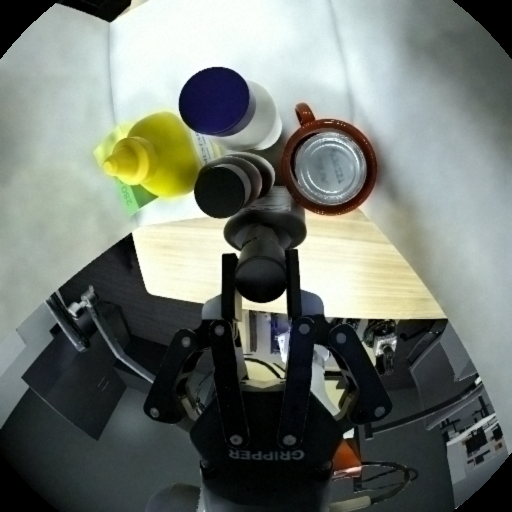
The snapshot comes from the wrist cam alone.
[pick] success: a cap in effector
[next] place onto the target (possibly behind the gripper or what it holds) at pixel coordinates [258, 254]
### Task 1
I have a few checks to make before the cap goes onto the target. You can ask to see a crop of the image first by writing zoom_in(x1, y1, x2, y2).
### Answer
zoom_in(210, 200, 310, 300)
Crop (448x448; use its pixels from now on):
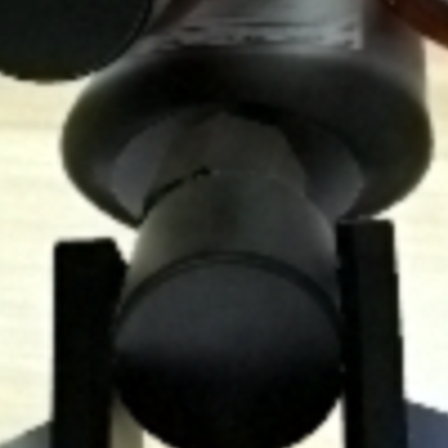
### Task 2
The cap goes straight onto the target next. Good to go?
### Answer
Not yet. Swing the cap's rear end 4.1 deg left and 5.1 deg to the far side, pivoting on its leading end. Shift the cap 3.8 mm left. Then push it straight on.
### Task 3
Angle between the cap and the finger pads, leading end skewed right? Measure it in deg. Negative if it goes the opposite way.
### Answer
-0.4
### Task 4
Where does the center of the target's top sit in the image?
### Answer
(215, 244)
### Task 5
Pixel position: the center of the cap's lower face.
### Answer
(235, 270)
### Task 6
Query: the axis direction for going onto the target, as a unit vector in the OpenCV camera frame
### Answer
[0.15, -0.46, 0.87]
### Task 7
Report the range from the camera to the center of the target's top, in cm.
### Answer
14.9 cm
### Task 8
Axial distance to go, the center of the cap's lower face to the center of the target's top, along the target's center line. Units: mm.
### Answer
6.7 mm
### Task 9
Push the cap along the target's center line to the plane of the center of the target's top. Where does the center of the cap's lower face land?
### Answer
(240, 248)
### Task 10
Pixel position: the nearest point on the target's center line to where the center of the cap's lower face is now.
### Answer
(208, 266)
